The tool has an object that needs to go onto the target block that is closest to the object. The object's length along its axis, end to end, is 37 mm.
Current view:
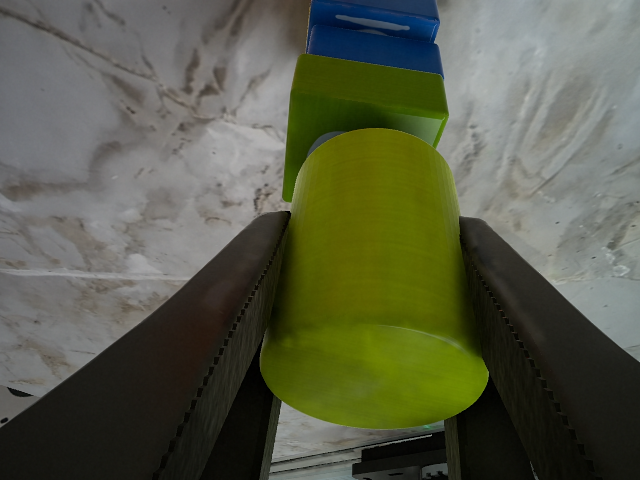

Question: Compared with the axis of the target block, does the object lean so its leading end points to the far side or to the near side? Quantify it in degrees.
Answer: Far side, 5.3°
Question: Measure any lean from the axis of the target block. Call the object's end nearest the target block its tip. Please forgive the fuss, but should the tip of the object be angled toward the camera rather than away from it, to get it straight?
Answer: Yes
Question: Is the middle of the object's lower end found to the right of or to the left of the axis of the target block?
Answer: Right
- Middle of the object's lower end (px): [373, 193]
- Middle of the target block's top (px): [356, 165]
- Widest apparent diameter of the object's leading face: 159 px
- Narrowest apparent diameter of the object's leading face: 123 px
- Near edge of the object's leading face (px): [376, 124]
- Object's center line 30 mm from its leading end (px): [371, 334]
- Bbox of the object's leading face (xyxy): [295, 125, 454, 248]
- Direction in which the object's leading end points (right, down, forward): [0.09, -0.71, 0.70]
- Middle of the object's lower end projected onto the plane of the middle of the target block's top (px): [373, 158]
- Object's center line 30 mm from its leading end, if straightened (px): [372, 344]
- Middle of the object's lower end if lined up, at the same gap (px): [355, 200]
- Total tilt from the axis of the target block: 5.3°
